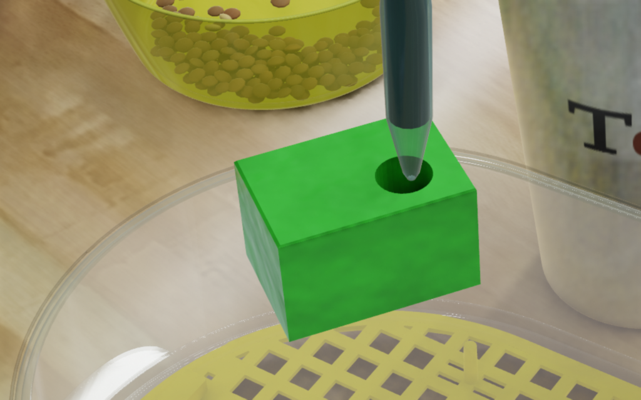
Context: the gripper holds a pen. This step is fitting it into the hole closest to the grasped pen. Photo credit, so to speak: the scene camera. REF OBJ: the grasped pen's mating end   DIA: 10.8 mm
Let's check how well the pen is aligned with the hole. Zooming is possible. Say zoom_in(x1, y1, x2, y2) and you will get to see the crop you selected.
zoom_in(330, 50, 570, 290)
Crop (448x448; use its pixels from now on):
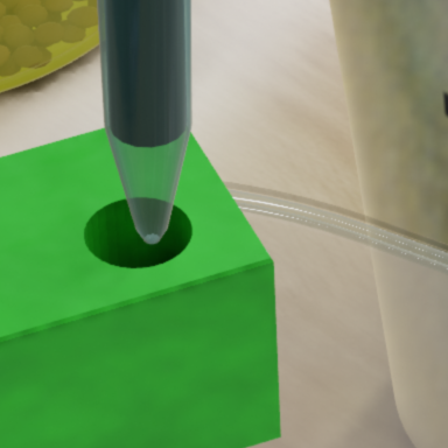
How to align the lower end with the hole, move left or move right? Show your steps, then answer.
Lower end at (152, 238), hole at (138, 232)
Gap along the axis ≈ 2.4 mm
Pushed straight in, it lands at (153, 253)
Its miss has a component of 13.5 px right
Scale that way ≈ 8.07 px/mm
Offset = 13.5 / 8.07 = 1.7 mm
Answer: Left
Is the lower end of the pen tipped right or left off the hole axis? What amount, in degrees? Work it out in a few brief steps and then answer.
Lower end at (152, 238)
30 mm back along its center line: (145, 43)
If it were straight, that would be at (139, 47)
The difference has a component of 6.4 px right
At about 8.45 px/mm, that's 6.4 / 8.45 = 0.8 mm
Its back end leans asin(0.8 / 30) = 2° that way, so its lower end points left
Answer: Left, 2°
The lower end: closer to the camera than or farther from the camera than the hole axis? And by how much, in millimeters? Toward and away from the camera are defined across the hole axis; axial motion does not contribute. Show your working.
Lower end at (152, 238), hole at (138, 232)
Gap along the axis ≈ 2.4 mm
Pushed straight in, it lands at (153, 253)
Its miss has a component of 22.3 px closer to the camera
Scale that way ≈ 5.26 px/mm
Offset = 22.3 / 5.26 = 4.2 mm
Answer: Closer, 4.2 mm
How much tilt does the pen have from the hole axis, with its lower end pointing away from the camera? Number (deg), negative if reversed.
-1
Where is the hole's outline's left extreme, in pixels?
(83, 236)
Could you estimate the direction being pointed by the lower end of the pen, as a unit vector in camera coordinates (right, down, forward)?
[0.05, 0.76, 0.64]
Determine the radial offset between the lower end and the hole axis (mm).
4.5 mm
